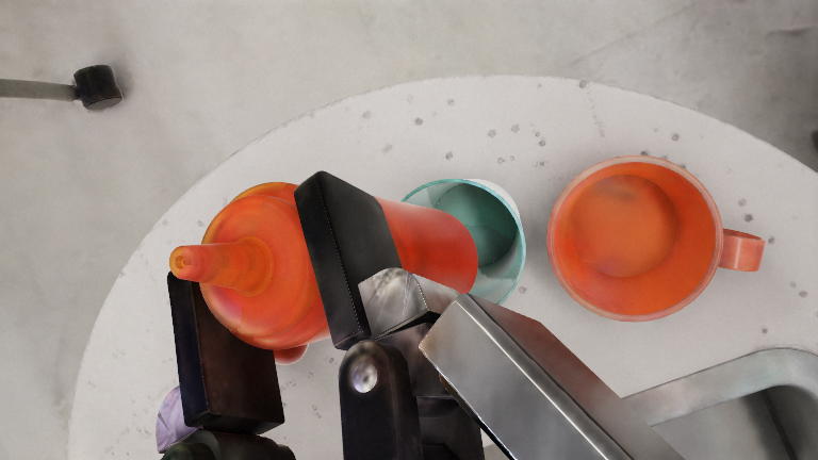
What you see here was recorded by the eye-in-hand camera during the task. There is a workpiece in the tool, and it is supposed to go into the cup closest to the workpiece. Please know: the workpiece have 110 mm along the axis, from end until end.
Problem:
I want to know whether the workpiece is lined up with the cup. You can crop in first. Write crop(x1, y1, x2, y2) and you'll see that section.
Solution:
crop(220, 20, 660, 460)
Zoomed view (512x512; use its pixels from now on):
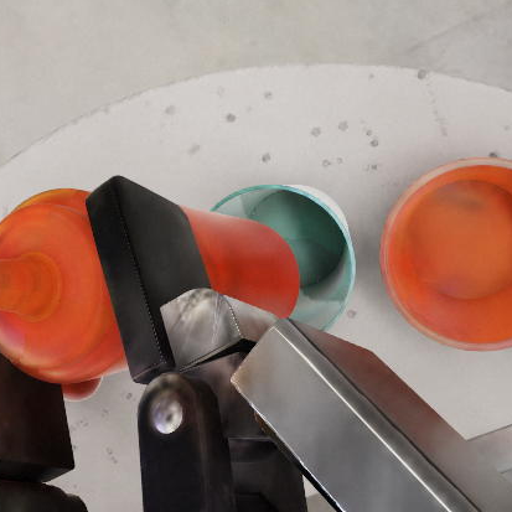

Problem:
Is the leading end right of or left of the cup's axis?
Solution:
Left

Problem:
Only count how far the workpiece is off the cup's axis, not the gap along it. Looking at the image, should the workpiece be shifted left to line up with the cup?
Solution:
No

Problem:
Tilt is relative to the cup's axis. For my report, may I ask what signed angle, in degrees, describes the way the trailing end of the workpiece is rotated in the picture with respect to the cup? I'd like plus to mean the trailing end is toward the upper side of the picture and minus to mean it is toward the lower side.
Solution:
+6°

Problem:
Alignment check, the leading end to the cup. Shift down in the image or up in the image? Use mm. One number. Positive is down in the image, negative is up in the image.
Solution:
-2.3

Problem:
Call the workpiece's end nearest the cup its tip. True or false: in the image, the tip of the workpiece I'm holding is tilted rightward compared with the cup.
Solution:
True

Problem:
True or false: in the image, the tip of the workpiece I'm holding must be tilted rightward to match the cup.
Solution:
False
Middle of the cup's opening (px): (269, 269)
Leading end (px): (241, 280)
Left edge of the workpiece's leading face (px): (185, 277)
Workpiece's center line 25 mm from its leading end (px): (207, 287)
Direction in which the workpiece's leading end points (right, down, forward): [0.36, -0.02, 0.93]
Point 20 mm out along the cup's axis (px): (257, 282)
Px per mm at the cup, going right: 3.5
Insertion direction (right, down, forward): [0.21, -0.13, 0.97]

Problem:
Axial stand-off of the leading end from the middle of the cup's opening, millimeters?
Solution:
Unclear when looking along the axis: probably 0 to 12 mm. A side view would settle it.
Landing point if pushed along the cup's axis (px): (245, 276)
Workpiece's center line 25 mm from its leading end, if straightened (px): (222, 298)
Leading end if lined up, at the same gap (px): (265, 273)
